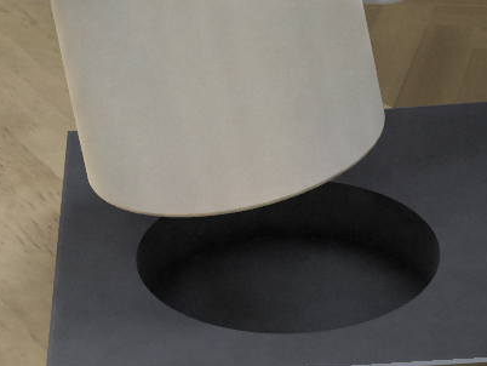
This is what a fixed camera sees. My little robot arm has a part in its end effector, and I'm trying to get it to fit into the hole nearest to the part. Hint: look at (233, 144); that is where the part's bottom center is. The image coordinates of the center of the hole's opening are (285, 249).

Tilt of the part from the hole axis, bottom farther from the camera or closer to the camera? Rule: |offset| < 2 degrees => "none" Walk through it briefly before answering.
Bottom at (233, 144)
30 mm back along its center line: (213, 44)
If it were straight, that would be at (230, 43)
The difference has a component of 0.8 px farther from the camera
At about 1.43 px/mm, that's 0.8 / 1.43 = 0.6 mm
Its tail end leans asin(0.6 / 30) = 1° that way, so its bottom points closer to the camera
Answer: none
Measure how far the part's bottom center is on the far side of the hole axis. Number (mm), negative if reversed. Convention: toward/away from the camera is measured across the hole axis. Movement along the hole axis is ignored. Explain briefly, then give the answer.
Bottom at (233, 144), hole at (285, 249)
Gap along the axis ≈ 32.3 mm
Pushed straight in, it lands at (237, 243)
Its miss has a component of 7.5 px farther from the camera
Scale that way ≈ 1.74 px/mm
Offset = 7.5 / 1.74 = 4.3 mm
Answer: +4.3
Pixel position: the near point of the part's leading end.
(232, 215)
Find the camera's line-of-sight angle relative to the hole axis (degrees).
59
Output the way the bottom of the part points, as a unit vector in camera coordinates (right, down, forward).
[0.23, 0.82, 0.53]
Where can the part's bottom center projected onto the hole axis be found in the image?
(284, 149)
